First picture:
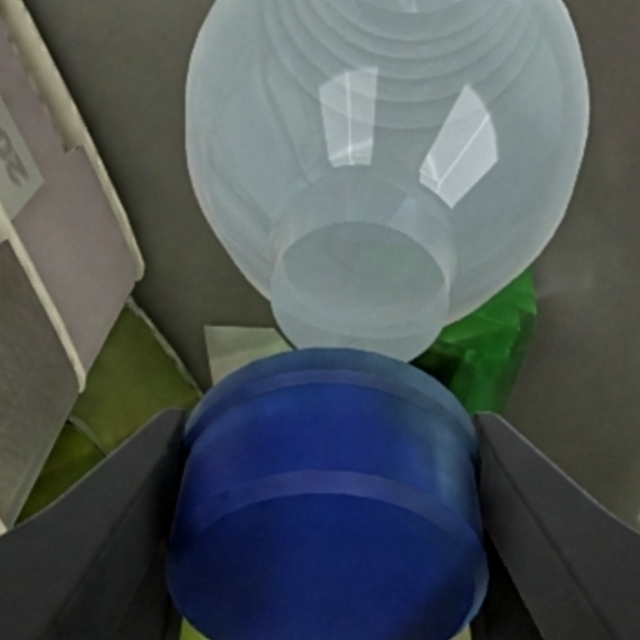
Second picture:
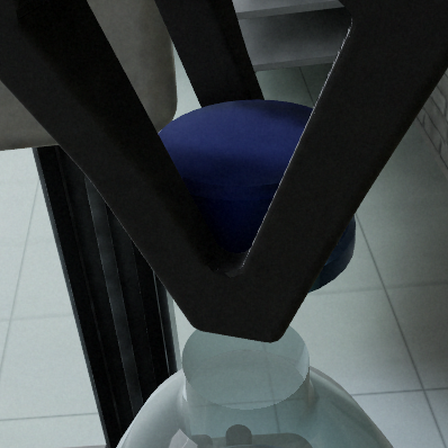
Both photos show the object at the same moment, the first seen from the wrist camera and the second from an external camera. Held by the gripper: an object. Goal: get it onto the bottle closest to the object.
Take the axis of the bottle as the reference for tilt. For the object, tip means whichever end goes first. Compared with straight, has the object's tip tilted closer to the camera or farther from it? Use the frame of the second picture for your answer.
Closer to the camera.
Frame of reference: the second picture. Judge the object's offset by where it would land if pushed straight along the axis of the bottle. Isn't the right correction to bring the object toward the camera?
No
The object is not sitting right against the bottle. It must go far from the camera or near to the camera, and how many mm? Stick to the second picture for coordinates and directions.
Far from the camera, by 1.3 mm.
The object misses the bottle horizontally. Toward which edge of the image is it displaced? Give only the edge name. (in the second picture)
right
